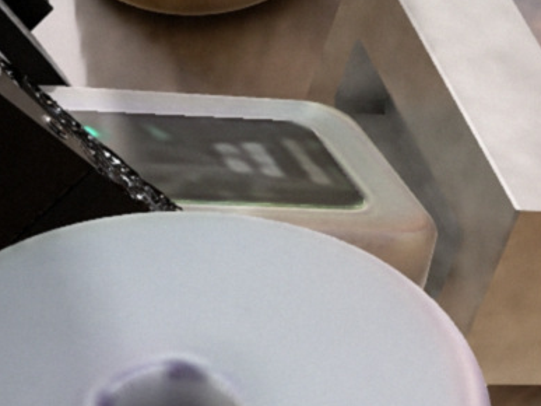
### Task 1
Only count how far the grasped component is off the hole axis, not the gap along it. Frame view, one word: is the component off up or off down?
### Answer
down

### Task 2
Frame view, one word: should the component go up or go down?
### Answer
up

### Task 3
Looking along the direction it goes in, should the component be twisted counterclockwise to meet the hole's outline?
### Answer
No.

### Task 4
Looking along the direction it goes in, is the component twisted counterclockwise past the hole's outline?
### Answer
Yes.
